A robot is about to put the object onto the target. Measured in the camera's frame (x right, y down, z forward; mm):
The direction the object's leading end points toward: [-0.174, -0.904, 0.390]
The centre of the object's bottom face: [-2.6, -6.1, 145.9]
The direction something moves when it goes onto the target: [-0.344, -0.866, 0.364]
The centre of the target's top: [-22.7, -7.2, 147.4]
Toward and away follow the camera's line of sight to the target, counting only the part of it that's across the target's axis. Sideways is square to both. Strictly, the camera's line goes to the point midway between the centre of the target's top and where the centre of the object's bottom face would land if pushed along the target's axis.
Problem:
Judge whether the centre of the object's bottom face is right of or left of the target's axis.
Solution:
right
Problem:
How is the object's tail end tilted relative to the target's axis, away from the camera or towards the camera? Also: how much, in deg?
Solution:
1° towards
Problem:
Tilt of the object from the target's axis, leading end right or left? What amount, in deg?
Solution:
10° right
